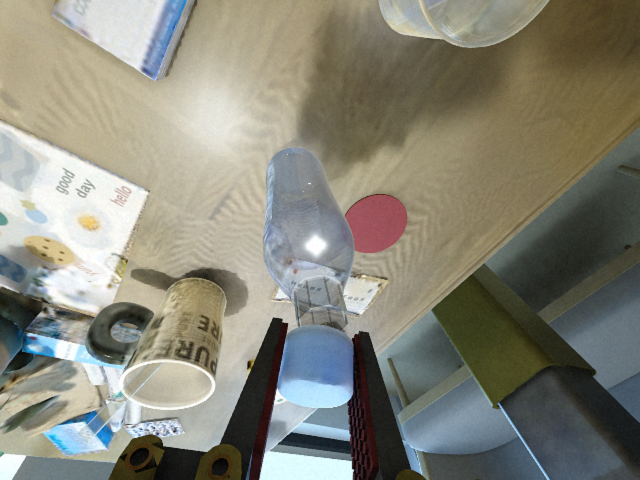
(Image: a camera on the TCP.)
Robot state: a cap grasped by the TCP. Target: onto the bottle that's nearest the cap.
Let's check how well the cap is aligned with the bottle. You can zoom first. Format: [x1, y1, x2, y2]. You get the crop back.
[240, 250, 400, 410]
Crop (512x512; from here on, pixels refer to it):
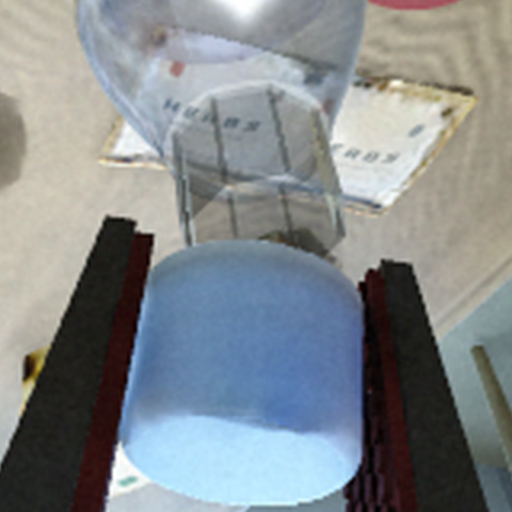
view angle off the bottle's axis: 50.3 degrees
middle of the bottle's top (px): (264, 229)
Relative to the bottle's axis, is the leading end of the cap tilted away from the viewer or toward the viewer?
toward
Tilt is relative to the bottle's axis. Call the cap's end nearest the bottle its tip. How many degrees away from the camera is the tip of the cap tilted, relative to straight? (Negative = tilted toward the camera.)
-5.2°
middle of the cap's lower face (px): (252, 298)
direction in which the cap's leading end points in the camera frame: [0.07, -0.64, 0.77]
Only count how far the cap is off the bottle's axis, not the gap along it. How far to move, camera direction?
3.3 mm toward the camera.
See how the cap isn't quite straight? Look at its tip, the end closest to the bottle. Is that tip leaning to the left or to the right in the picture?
Right
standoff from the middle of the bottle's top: 9.0 mm
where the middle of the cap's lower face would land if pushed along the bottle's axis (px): (244, 248)
